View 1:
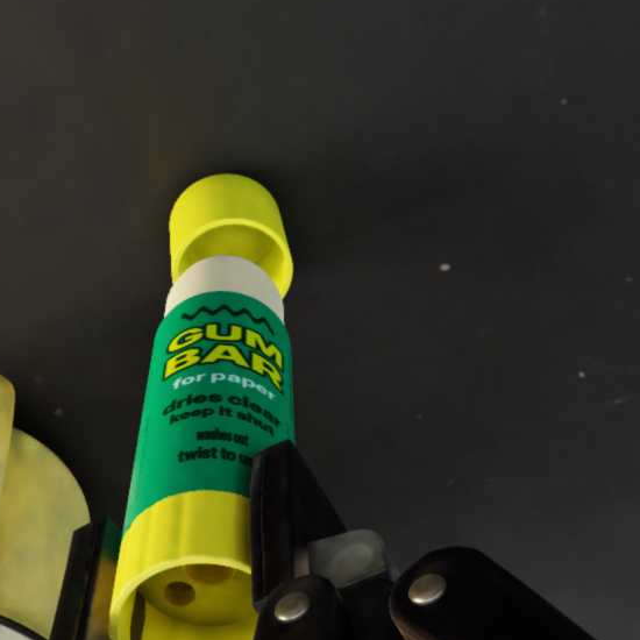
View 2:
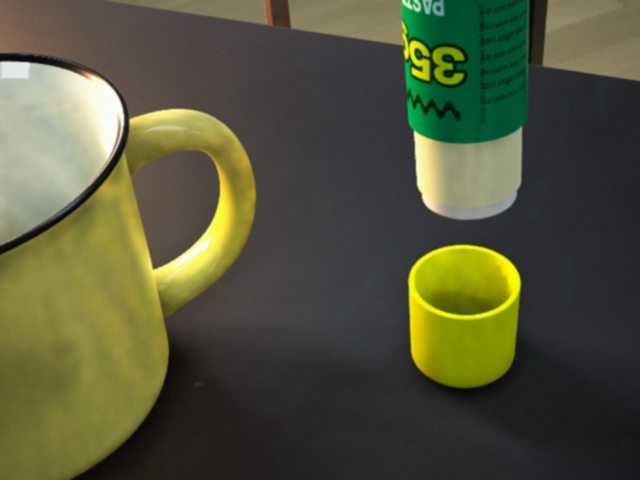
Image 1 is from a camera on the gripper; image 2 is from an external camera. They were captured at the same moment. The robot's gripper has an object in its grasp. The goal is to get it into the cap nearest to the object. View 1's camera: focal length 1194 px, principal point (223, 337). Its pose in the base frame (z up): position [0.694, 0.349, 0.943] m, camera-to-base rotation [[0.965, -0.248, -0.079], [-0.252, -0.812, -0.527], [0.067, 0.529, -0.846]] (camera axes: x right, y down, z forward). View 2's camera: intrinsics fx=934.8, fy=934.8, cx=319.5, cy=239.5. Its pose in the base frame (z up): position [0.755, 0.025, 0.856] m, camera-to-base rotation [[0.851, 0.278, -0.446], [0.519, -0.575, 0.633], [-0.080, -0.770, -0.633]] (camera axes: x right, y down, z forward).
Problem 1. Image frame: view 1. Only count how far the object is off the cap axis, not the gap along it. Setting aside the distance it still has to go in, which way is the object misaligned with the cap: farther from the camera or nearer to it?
Nearer

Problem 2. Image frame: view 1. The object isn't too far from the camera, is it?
No, it isn't.

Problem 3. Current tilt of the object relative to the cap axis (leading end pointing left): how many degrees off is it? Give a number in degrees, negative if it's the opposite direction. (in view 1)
-5.1

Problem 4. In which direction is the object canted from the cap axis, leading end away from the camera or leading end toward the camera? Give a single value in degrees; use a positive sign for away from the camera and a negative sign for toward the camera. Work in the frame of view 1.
3.9

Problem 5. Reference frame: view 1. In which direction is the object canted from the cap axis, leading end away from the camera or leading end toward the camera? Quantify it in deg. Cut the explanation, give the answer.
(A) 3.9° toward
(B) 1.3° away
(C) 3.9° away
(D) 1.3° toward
C
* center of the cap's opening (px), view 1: (232, 273)
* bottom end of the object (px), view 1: (225, 302)
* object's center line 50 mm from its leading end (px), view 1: (218, 418)
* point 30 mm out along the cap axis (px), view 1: (242, 336)
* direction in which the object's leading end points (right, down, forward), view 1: [0.03, -0.48, 0.88]
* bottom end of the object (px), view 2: (469, 196)
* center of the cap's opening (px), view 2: (464, 280)
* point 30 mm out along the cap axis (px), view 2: (466, 193)
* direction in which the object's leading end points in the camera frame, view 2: [0.11, 0.83, 0.54]
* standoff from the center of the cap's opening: 24.2 mm
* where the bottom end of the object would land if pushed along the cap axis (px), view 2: (467, 264)
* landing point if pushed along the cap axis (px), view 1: (218, 253)

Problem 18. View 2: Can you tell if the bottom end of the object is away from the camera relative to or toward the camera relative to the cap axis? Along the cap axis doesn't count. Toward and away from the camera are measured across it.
away

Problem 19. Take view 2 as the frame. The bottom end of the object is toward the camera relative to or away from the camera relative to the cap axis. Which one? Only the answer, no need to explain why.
away
